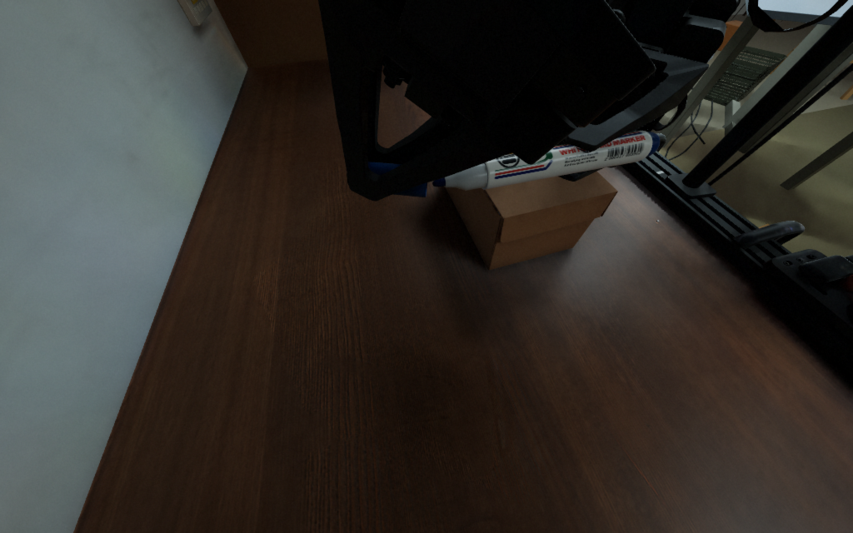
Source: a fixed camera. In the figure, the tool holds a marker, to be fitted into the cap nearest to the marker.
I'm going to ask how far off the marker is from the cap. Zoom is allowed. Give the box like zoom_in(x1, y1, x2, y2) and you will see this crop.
zoom_in(400, 120, 500, 220)
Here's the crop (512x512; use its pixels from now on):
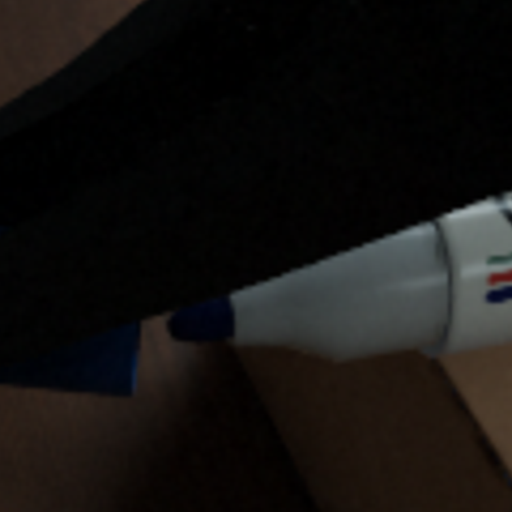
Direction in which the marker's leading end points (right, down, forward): [-0.97, 0.21, -0.11]

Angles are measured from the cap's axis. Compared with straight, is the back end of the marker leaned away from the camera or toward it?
Away from the camera

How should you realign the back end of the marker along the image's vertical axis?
Tilt it down

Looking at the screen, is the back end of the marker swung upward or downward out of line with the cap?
upward
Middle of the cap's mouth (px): [139, 320]

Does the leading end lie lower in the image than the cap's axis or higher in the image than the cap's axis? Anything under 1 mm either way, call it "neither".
neither
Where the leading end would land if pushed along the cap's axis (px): [138, 326]
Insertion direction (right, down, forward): [-1.00, -0.10, 0.01]
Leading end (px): [166, 328]
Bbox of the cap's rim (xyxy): [132, 249, 145, 388]
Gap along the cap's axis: 0.0029 m
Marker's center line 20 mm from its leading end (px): [354, 294]
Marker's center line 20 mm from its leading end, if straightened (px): [362, 346]
